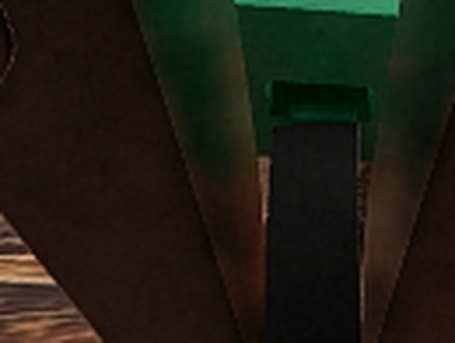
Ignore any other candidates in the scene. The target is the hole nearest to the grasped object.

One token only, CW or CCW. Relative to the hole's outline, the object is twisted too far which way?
CCW

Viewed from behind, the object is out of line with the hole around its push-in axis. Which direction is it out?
Counterclockwise

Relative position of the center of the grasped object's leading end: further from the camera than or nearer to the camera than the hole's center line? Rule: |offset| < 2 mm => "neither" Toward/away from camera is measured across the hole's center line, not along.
further

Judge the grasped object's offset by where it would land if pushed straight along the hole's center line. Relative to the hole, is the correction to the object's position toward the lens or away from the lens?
Toward the lens

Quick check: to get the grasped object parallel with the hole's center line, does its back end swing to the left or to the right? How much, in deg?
0.3 deg right

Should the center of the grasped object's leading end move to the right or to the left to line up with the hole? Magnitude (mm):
0 mm

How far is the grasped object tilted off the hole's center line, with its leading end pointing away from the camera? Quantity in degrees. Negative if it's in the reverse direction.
-8.3

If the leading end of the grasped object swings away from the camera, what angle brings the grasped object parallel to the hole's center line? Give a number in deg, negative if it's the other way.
8.3
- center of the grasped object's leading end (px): [316, 127]
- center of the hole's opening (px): [320, 101]
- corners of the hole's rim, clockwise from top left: [265, 80], [375, 87], [374, 121], [266, 115]
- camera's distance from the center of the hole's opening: 11.9 cm

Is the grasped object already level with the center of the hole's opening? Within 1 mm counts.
yes
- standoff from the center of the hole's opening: 1 mm
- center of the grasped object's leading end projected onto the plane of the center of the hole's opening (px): [316, 125]
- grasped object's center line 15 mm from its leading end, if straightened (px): [314, 204]
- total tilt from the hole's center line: 8.3 deg
